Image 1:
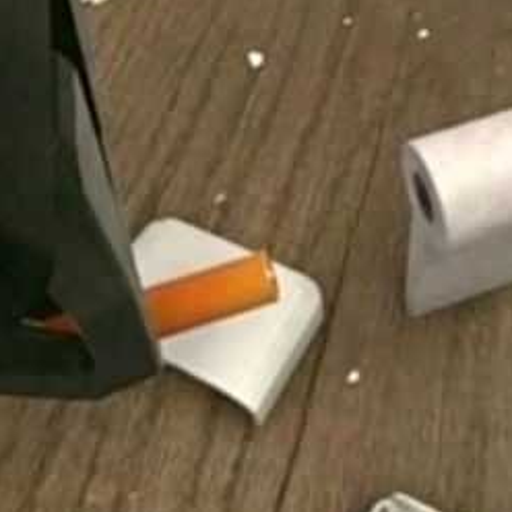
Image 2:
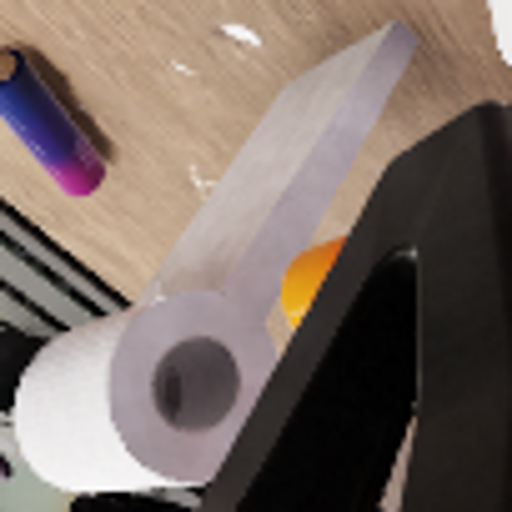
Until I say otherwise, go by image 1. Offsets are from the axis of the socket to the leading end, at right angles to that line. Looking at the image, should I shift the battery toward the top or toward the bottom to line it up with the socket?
Shift it toward the top of the image.

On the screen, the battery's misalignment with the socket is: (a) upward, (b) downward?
(b) downward

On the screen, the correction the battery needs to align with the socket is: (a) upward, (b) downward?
(a) upward

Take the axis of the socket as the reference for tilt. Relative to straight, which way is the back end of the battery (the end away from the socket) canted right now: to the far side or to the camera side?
Far side

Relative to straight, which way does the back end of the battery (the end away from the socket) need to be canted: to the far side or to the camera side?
Camera side

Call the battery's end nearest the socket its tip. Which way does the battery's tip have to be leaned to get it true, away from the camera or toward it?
Away

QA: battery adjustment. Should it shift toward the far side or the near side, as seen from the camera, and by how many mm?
Near side, 3 mm

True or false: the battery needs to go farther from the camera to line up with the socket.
False
